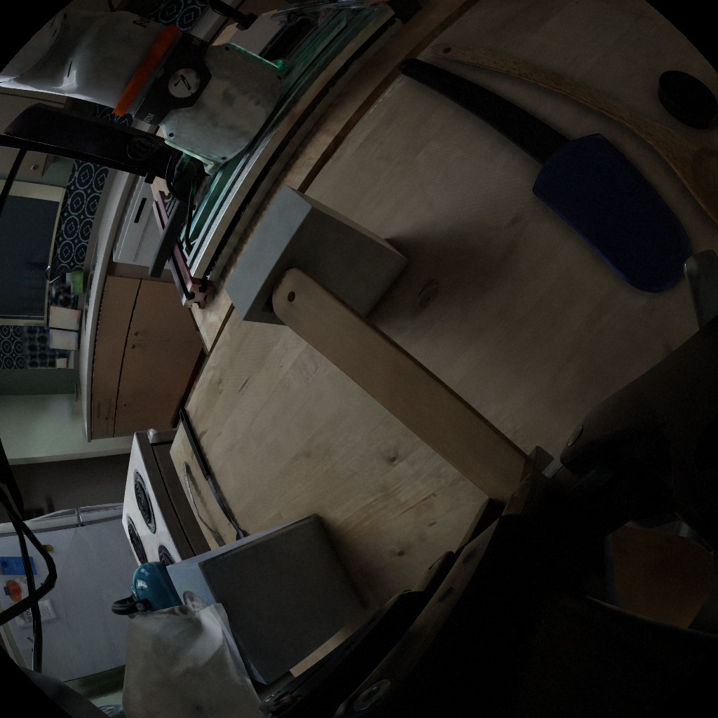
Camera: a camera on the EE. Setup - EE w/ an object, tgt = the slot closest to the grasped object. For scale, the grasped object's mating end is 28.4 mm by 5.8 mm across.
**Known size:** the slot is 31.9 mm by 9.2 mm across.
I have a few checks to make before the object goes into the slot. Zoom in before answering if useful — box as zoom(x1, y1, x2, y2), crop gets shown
zoom(180, 200, 410, 430)
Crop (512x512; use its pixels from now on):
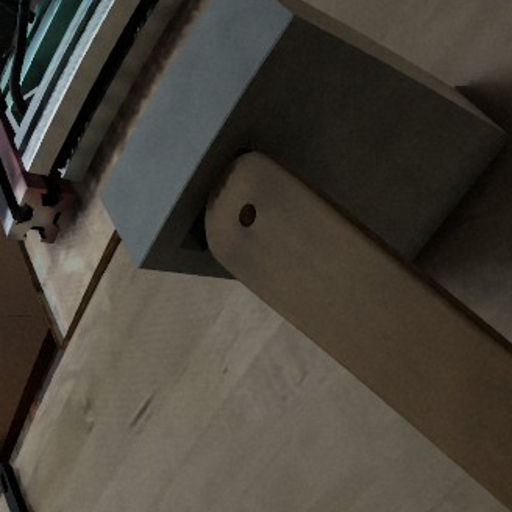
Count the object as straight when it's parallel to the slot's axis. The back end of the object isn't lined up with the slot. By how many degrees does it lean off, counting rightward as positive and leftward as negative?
+10°
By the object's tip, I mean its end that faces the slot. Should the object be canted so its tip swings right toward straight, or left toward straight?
Right
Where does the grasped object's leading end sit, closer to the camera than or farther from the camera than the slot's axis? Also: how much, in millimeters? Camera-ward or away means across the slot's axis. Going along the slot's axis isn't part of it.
closer, 5.0 mm
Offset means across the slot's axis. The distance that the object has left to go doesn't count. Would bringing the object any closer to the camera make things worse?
Yes
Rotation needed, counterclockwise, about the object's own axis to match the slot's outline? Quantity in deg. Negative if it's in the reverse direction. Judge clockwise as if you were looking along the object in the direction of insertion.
-1
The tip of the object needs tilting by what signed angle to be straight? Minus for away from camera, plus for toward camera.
+3°
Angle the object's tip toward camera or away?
toward
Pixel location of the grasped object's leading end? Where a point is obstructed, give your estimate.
(221, 188)
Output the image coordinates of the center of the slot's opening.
(221, 202)
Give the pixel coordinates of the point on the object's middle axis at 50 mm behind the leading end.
(351, 296)
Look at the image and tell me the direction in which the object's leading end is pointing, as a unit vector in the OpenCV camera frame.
[-0.68, -0.58, 0.45]
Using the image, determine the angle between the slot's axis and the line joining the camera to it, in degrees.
47 degrees
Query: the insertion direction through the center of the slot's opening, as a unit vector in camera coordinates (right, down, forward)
[-0.57, -0.71, 0.42]
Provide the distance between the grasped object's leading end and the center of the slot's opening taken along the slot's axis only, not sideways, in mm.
0.8 mm
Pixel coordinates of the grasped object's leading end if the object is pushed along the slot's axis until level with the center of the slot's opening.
(219, 186)
